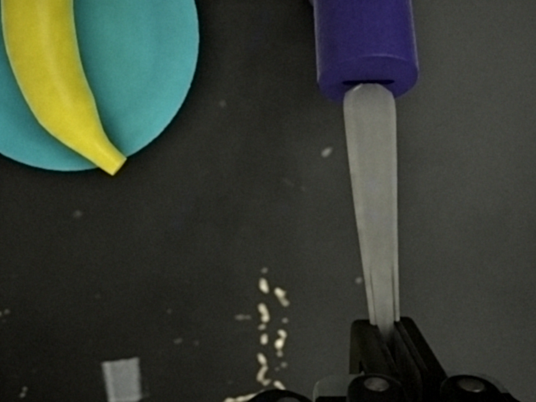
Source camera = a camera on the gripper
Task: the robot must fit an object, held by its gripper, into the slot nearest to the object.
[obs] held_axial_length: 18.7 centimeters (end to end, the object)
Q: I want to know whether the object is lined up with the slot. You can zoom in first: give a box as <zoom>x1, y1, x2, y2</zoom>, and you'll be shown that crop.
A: <zoom>270, 10, 530, 270</zoom>
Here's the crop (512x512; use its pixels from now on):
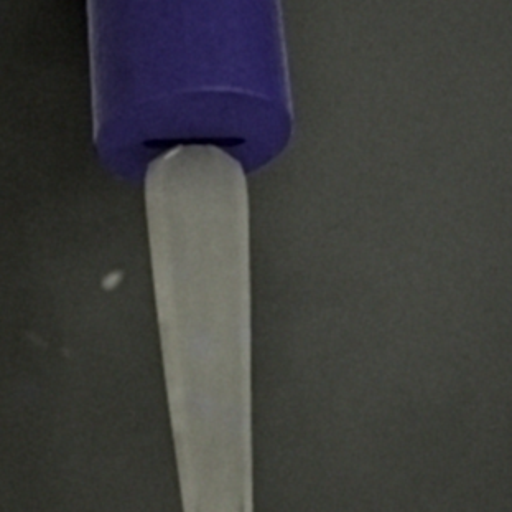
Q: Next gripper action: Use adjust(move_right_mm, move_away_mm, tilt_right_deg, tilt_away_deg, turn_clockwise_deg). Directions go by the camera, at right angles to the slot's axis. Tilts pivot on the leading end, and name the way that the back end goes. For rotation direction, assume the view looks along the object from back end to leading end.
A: adjust(0.0, 0.6, 1, 1, 0)
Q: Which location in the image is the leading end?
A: (193, 147)
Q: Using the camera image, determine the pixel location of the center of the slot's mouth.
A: (193, 142)
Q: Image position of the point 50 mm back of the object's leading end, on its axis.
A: (212, 452)
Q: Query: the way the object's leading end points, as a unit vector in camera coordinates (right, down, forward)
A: [0.00, -0.95, 0.31]
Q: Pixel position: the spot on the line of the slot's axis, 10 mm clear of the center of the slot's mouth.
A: (197, 199)
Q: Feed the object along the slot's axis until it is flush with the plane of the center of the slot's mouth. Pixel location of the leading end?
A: (192, 140)
